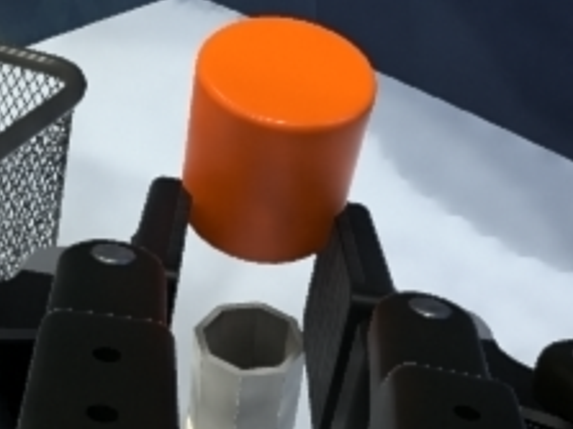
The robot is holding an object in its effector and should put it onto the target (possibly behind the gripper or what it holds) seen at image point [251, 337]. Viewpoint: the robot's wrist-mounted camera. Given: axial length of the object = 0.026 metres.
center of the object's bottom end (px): [260, 206]
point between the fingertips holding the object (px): [251, 245]
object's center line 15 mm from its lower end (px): [275, 131]
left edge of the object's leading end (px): [179, 194]
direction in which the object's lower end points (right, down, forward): [-0.06, 0.66, 0.75]
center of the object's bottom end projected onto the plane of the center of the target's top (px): [247, 343]
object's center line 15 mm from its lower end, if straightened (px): [268, 119]

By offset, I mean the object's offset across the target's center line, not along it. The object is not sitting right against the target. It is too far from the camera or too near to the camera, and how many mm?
Too near to the camera, by 1.6 mm.

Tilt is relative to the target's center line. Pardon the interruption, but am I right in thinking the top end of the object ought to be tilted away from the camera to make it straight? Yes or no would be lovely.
Yes

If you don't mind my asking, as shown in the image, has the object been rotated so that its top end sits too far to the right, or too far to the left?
Its top end sits 4° too far to the right.

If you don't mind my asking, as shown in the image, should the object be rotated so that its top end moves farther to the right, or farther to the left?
Its top end should move 4° farther to the left.
